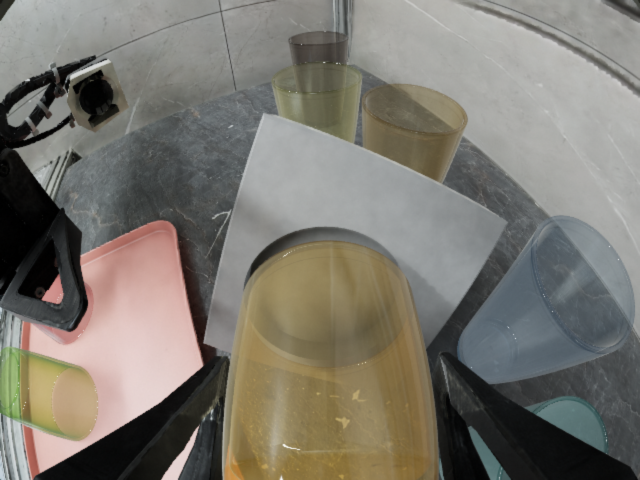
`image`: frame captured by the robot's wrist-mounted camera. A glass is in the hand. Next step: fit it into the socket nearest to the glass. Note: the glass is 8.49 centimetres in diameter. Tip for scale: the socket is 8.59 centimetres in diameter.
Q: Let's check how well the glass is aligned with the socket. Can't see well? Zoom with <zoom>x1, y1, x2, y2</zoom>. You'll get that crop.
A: <zoom>80, 90, 470, 480</zoom>
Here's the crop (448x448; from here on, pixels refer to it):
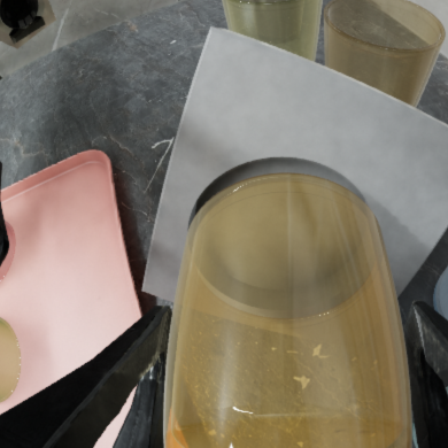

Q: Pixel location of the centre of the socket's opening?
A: (281, 246)

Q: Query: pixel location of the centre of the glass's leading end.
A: (284, 260)

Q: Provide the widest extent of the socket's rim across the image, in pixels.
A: 187 px

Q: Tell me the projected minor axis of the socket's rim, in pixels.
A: 152 px

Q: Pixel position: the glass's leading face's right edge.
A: (381, 255)

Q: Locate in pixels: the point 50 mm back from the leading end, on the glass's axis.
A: (287, 361)

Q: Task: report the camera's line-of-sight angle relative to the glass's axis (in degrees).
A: 42 deg

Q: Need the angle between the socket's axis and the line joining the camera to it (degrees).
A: 36 deg

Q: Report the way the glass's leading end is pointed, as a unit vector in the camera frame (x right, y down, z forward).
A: [0.00, -0.45, 0.89]

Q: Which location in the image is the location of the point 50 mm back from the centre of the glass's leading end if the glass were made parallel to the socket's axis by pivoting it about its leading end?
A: (286, 357)

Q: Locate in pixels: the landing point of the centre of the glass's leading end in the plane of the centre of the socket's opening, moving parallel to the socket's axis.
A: (284, 246)

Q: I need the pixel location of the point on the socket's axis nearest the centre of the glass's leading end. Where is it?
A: (281, 260)

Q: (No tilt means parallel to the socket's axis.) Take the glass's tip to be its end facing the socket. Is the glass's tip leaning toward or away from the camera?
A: It's leaning toward the camera.

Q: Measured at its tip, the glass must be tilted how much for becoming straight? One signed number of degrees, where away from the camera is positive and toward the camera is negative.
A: +3°

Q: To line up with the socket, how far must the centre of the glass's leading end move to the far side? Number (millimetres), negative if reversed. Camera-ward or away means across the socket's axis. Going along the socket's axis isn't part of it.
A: -0.2

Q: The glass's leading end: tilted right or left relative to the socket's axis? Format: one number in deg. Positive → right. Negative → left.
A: 0

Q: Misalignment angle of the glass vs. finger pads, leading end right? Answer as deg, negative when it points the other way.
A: -1
